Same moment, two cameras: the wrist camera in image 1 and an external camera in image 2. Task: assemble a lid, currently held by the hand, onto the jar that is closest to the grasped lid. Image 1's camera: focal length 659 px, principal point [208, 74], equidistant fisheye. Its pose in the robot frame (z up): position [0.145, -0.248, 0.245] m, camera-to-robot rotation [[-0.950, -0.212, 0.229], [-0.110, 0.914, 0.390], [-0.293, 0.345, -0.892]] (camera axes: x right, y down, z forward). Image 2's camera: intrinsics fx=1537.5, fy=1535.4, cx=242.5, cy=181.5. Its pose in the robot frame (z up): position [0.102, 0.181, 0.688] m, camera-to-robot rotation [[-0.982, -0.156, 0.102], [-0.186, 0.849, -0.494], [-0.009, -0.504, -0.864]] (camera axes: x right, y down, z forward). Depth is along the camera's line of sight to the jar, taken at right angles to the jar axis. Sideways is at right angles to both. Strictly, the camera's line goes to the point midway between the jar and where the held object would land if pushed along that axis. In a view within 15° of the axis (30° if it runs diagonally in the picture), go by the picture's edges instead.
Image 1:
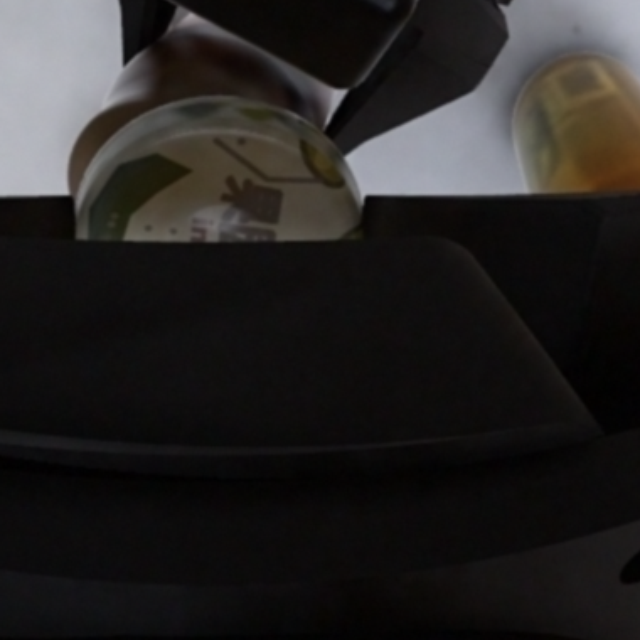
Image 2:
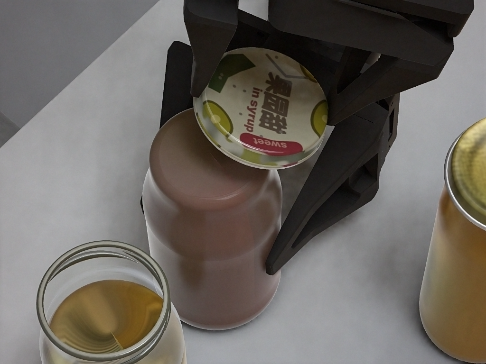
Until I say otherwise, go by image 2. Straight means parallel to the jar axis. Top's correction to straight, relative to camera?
3° toward the camera.
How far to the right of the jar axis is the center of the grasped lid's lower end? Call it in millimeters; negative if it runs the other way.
+22
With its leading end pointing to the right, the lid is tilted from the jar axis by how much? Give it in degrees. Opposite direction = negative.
-17
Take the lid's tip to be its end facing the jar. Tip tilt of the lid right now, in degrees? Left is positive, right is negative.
+17°
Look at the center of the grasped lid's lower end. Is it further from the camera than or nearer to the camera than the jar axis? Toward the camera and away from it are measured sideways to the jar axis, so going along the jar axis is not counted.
Further
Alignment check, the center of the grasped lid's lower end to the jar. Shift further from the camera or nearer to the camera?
Nearer
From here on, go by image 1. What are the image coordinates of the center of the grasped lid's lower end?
[219, 231]
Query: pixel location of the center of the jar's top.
[157, 209]
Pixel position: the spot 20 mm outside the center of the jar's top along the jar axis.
[125, 256]
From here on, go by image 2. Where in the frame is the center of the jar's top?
[209, 152]
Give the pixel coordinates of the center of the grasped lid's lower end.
[259, 112]
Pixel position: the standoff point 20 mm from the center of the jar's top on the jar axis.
[208, 127]
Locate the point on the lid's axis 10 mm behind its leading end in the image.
[266, 99]
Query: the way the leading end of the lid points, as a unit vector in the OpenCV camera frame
[-0.28, 0.53, 0.80]
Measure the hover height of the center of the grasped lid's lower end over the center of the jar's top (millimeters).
18 mm
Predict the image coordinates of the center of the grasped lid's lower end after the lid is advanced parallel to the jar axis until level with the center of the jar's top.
[259, 135]
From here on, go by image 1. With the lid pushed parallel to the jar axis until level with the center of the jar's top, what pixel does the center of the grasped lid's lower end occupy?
[241, 186]
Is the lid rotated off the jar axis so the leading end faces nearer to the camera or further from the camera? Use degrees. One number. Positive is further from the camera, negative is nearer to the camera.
+12
